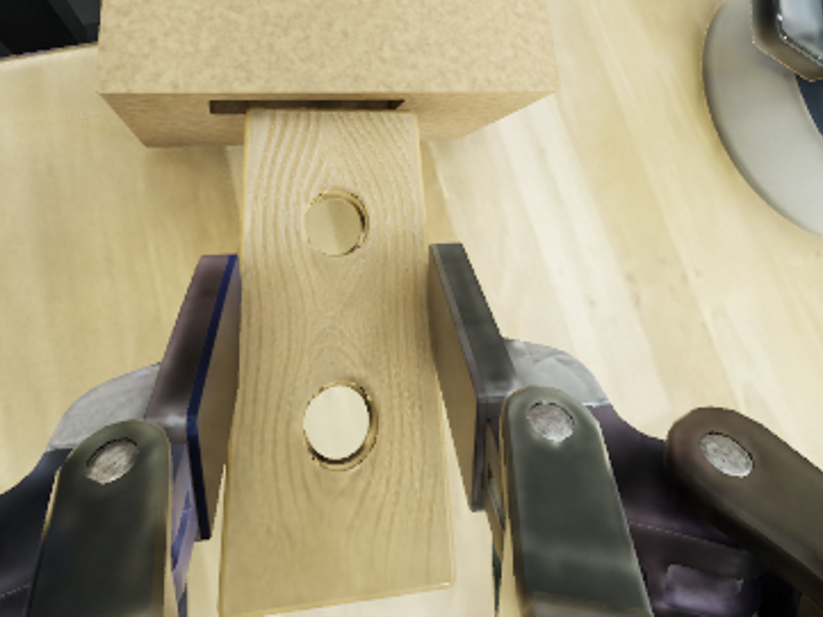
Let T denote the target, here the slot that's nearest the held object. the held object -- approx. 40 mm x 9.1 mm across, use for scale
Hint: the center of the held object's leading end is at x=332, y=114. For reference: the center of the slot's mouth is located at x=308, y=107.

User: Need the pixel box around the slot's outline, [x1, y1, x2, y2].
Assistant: [207, 99, 407, 114]
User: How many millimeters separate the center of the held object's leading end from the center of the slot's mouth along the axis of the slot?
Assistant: 2.1 mm
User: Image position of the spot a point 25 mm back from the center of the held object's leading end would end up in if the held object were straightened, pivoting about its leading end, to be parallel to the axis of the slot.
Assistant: x=336, y=222
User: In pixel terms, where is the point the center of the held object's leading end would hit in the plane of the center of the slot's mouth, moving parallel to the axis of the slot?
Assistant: x=331, y=105
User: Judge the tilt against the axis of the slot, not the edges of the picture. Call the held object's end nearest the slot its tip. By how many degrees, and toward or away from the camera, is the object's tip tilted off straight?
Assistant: 9 degrees, away from the camera.
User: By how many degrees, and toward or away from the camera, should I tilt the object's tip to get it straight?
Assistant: 9 degrees, toward the camera.
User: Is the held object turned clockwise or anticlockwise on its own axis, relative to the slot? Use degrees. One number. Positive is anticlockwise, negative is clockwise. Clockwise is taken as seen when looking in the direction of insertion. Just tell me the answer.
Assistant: 3
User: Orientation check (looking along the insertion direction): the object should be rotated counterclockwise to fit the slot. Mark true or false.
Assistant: False
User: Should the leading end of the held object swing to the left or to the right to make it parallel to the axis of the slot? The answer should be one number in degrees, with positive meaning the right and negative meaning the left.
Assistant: -2
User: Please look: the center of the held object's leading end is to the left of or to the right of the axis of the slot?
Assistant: Right
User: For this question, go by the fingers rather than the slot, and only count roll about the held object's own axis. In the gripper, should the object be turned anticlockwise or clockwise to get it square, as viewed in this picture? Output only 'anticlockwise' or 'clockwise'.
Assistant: anticlockwise
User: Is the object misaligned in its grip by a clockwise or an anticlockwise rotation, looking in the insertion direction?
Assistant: Clockwise
